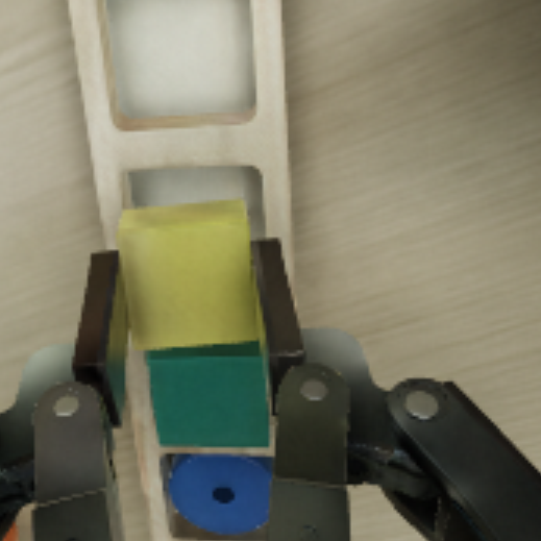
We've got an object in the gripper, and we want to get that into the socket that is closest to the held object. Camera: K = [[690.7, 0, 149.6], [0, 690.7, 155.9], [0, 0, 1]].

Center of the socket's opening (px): (195, 231)
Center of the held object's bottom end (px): (189, 259)
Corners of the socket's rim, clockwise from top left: (118, 171), (262, 164), (269, 288), (134, 291)
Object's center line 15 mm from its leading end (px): (188, 285)
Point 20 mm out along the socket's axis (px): (189, 267)
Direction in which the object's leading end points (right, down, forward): [0.06, -0.28, 0.96]
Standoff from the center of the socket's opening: 15 mm
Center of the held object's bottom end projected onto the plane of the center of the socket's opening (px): (194, 232)
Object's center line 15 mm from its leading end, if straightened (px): (184, 290)
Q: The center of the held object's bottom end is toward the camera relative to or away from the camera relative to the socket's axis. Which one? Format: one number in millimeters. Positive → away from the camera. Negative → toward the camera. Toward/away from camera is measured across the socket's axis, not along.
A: 0
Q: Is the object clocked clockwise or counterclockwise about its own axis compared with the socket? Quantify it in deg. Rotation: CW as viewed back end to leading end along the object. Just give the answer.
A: Counterclockwise, 1°
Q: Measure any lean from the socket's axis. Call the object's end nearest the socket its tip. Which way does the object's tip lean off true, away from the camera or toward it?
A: Away
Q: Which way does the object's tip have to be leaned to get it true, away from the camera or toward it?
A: Toward
